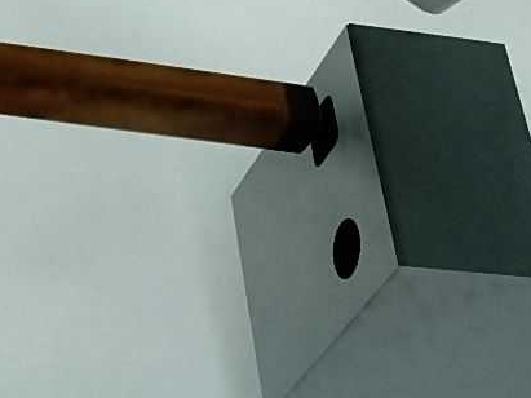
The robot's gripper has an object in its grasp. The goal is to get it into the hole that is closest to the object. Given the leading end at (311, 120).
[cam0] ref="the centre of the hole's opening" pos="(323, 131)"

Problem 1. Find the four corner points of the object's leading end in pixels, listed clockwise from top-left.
(318, 82), (327, 126), (304, 158), (296, 115)

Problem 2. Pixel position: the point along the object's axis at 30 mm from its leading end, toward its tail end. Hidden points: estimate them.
(105, 92)

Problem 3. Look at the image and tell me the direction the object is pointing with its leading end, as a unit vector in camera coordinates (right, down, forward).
[0.94, 0.11, 0.31]

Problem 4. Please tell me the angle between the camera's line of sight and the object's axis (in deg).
65 deg

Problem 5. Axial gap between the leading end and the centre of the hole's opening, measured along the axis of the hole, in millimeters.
3 mm

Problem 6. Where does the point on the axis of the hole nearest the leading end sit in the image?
(300, 128)

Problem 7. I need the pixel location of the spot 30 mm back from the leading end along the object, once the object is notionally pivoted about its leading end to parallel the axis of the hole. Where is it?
(104, 97)

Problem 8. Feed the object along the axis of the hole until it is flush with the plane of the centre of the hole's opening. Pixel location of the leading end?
(334, 123)

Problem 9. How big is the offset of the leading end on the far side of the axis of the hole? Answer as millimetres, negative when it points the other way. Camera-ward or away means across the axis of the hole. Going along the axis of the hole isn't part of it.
-3

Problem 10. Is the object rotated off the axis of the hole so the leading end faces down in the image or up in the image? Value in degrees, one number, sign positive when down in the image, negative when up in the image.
1

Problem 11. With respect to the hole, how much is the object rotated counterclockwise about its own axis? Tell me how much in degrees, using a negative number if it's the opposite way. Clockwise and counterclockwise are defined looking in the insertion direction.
2

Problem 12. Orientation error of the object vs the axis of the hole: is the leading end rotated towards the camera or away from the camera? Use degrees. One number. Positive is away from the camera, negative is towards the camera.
1

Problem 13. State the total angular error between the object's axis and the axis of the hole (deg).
1 deg

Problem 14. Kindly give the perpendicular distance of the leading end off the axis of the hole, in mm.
4 mm
